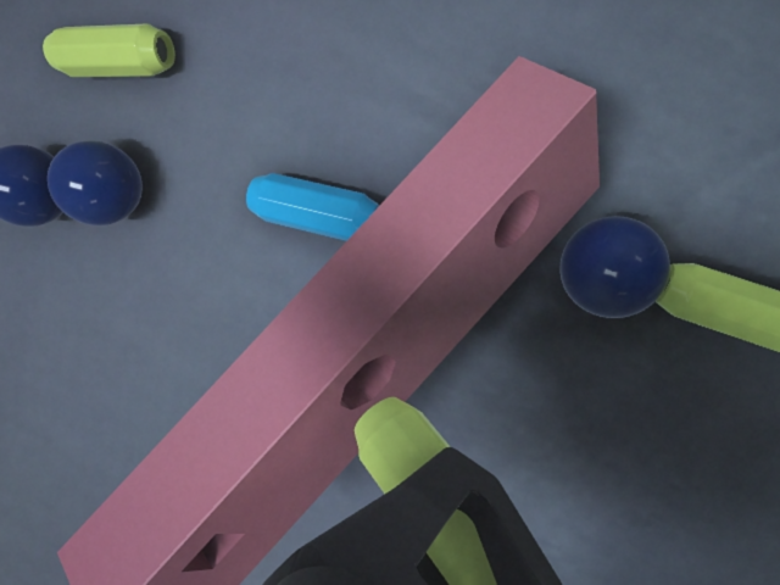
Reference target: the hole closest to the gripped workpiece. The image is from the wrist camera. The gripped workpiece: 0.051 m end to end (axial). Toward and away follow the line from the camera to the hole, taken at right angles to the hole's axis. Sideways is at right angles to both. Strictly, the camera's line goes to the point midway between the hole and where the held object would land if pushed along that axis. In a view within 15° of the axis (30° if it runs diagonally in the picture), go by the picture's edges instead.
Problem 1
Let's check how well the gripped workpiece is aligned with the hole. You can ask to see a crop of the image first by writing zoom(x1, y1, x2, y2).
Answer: zoom(240, 255, 570, 585)
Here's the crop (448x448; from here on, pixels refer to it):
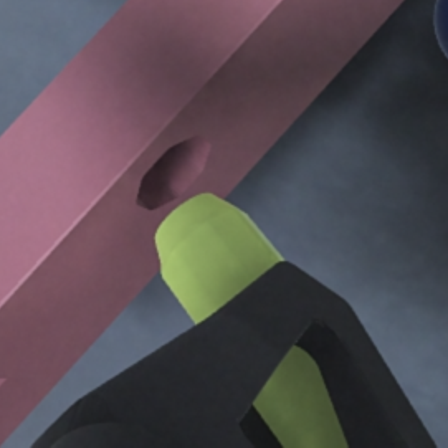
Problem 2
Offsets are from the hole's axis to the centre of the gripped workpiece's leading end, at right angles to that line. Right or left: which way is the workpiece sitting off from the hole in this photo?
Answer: left
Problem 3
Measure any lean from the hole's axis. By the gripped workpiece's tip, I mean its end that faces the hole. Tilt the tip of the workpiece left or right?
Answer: Left
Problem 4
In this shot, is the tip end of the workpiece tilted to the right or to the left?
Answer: It's tilted to the right.
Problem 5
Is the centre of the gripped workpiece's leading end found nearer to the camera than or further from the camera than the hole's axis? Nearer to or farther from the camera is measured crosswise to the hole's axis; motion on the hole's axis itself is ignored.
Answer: nearer
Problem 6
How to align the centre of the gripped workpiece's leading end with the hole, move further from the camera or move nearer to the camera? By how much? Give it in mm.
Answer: 9.1 mm further
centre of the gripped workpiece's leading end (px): [184, 217]
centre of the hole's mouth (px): [174, 173]
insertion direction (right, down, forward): [-0.65, -0.56, 0.52]
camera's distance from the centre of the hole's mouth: 15.4 cm
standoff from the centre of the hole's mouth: 12.4 mm
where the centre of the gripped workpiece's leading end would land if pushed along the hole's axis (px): [144, 174]
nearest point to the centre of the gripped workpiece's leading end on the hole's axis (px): [213, 214]
